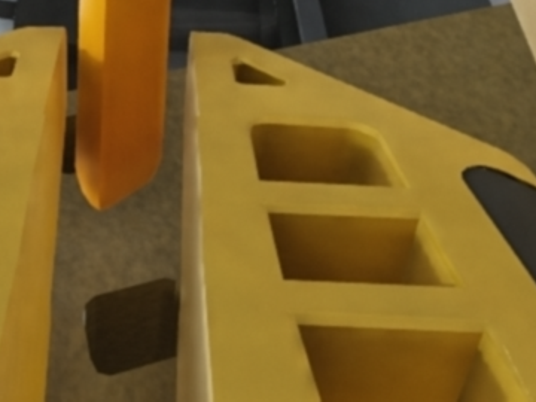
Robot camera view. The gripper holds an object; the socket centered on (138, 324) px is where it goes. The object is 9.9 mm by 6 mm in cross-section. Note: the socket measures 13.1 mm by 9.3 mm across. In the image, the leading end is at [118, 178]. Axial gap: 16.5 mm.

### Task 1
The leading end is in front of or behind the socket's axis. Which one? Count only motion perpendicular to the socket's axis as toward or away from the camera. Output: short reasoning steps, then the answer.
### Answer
Leading end at [118, 178], socket at [138, 324]
Gap along the axis ≈ 16.5 mm
Pushed straight in, it lands at [115, 246]
Its miss has a component of 76.1 px away from the viewer
Scale that way ≈ 8.11 px/mm
Offset = 76.1 / 8.11 = 9.4 mm
So: behind

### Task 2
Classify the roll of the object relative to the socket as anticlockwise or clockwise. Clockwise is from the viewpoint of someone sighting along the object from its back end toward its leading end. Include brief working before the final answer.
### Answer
Across its leading end, its midline runs from [85, 199] to [149, 158]
Matched to the socket, that would run from [80, 187] to [155, 170]
So it's rolled about 21° anticlockwise
So: anticlockwise

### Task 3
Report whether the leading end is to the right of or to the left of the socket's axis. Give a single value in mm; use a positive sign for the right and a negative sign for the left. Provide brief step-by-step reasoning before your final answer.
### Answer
Leading end at [118, 178], socket at [138, 324]
Gap along the axis ≈ 16.5 mm
Pushed straight in, it lands at [115, 246]
Its miss has a component of 27.4 px to the left
Scale that way ≈ 7.84 px/mm
Offset = 27.4 / 7.84 = 3.5 mm
So: -3.5

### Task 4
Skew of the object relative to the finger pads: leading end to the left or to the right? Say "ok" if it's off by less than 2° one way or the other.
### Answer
ok

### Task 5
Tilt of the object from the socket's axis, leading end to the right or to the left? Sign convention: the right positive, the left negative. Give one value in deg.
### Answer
0

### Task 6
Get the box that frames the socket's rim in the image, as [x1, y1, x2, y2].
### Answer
[78, 273, 200, 380]

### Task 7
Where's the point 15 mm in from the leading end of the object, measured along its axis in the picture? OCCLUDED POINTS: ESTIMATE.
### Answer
[120, 102]

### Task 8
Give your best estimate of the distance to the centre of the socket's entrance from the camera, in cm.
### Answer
12.0 cm

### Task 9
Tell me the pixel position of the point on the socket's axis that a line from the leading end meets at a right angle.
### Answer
[143, 258]
